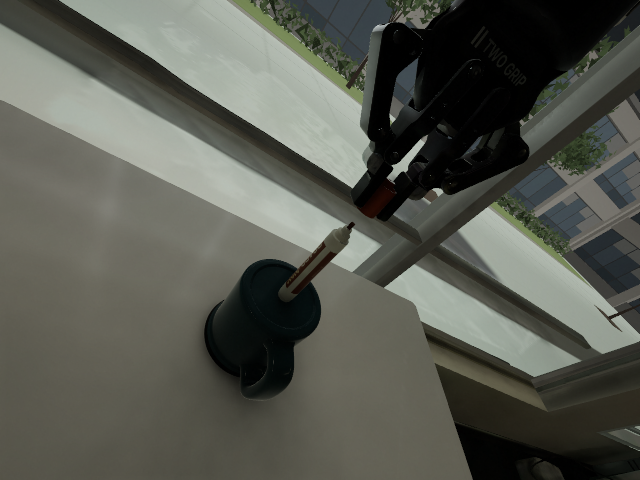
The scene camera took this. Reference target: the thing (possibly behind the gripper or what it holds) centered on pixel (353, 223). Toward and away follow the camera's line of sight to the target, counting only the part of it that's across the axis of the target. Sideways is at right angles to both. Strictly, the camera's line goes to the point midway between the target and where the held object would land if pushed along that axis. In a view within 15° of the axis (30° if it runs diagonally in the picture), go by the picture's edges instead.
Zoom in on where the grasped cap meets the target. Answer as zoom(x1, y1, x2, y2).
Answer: zoom(310, 130, 410, 230)
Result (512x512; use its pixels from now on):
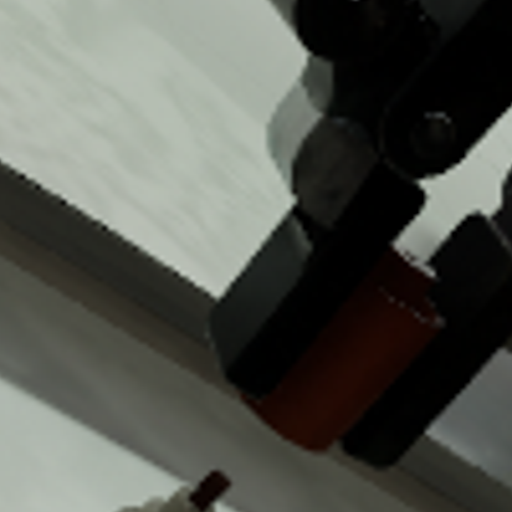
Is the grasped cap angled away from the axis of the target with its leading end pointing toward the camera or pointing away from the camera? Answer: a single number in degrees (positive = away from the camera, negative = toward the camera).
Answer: -5
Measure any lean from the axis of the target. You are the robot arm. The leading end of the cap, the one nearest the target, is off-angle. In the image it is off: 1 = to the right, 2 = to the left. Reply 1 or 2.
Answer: 1
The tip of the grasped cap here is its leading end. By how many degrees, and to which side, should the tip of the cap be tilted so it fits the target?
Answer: 3° to the left
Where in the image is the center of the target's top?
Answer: (221,477)
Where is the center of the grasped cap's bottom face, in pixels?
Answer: (280,414)
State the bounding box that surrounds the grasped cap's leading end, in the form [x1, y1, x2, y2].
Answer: [233, 375, 327, 455]
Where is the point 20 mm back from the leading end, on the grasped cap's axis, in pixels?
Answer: (366,313)
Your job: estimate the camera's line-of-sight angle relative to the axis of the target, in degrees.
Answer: 65
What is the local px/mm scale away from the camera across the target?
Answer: 2.7
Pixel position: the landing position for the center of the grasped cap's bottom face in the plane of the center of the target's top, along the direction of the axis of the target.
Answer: (220,477)
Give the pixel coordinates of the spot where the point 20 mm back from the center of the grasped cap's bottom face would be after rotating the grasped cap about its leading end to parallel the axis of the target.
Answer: (369,320)
